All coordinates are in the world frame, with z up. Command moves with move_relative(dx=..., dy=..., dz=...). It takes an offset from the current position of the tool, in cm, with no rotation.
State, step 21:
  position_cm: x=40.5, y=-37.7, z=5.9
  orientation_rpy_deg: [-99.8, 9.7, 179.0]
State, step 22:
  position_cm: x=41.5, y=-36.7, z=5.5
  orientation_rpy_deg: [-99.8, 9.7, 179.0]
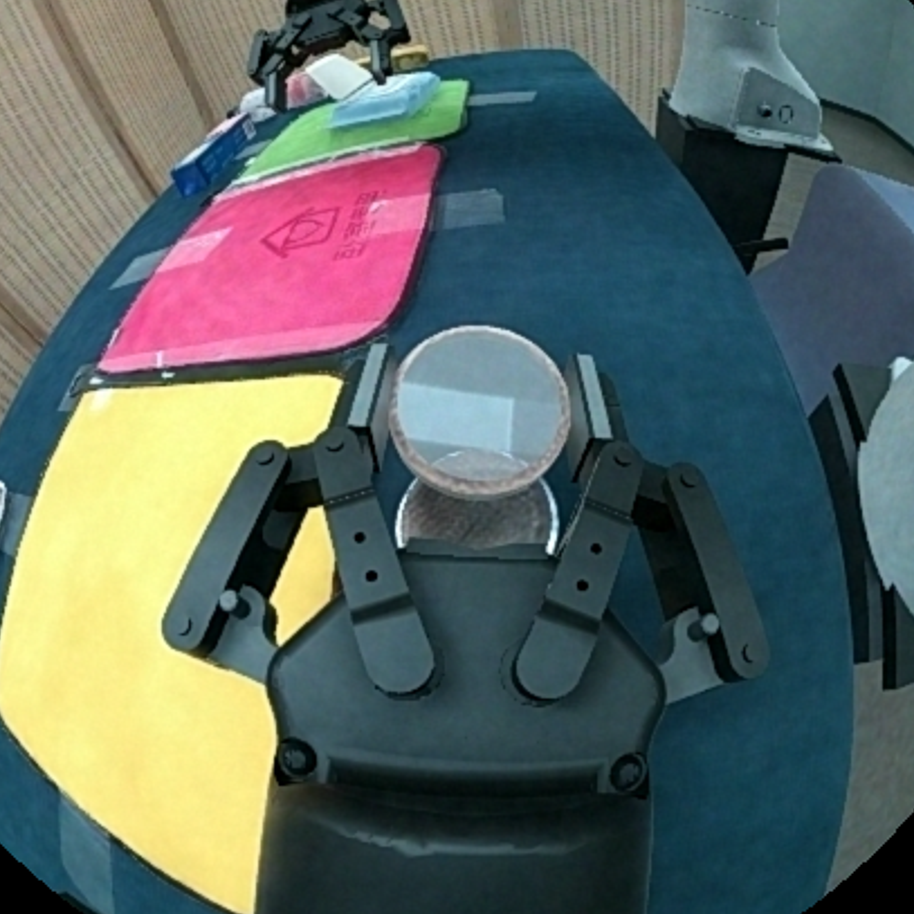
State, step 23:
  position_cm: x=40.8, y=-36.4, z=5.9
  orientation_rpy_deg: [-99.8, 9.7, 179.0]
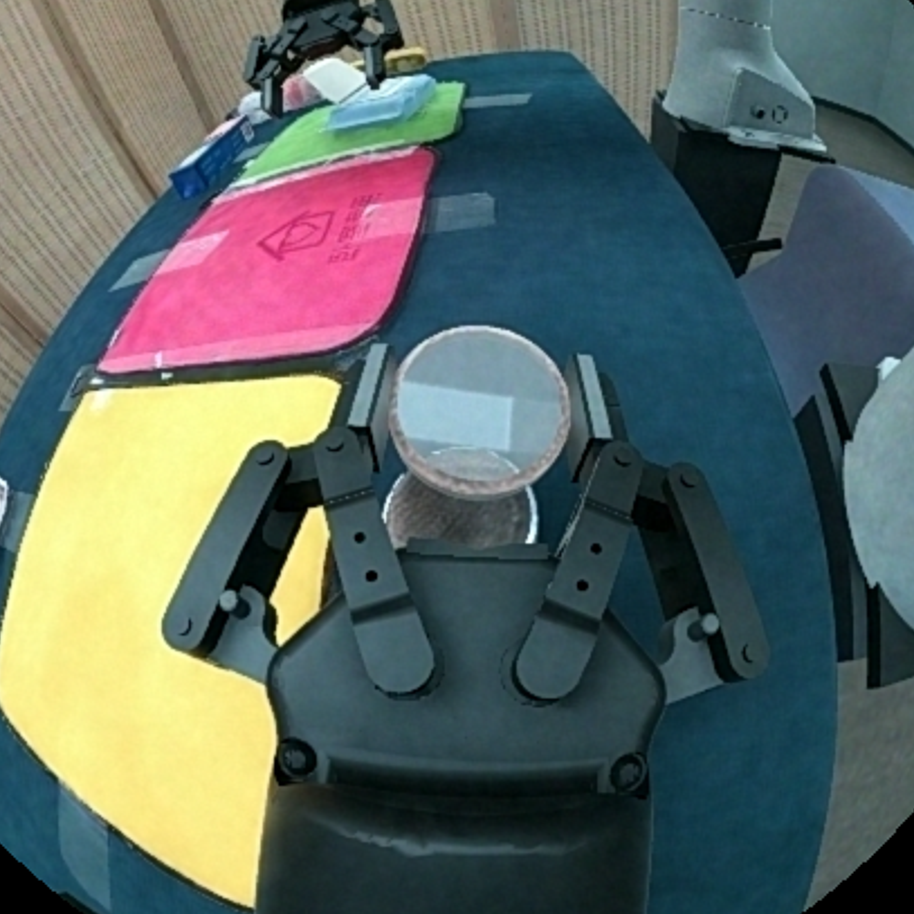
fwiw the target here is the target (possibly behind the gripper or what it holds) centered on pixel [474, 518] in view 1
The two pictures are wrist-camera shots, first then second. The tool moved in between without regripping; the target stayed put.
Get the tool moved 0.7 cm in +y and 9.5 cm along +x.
move_relative(dx=9.5, dy=0.7, dz=0.0)
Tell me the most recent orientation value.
[-99.8, 9.7, 179.0]
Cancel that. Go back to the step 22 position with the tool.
move_relative(dx=0.7, dy=-0.3, dz=-0.4)
